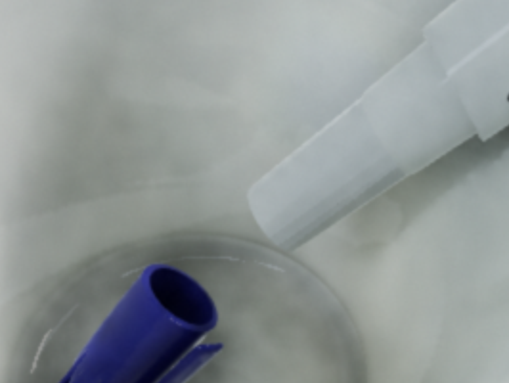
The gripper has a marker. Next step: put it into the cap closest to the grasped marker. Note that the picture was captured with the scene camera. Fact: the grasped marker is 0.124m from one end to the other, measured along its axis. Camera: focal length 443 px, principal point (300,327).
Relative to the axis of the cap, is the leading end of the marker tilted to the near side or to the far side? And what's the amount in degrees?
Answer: 8 degrees to the far side
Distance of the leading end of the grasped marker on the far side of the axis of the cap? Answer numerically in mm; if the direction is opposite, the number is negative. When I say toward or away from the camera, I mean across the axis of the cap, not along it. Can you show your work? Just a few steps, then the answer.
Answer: Leading end at (274,218), cap at (182,296)
Gap along the axis ≈ 22.7 mm
Pushed straight in, it lands at (190,309)
Its miss has a component of 5.6 px to the near side
Scale that way ≈ 2.97 px/mm
Offset = 5.6 / 2.97 = 1.9 mm
Answer: -1.9
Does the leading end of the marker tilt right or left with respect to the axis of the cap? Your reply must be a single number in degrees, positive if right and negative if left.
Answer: -10
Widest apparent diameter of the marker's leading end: 77 px
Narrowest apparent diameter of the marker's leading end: 31 px
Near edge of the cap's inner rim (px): (168,311)
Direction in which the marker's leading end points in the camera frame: [-0.77, 0.43, 0.48]
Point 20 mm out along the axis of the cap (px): (254,216)
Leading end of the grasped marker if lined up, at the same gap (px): (264,204)
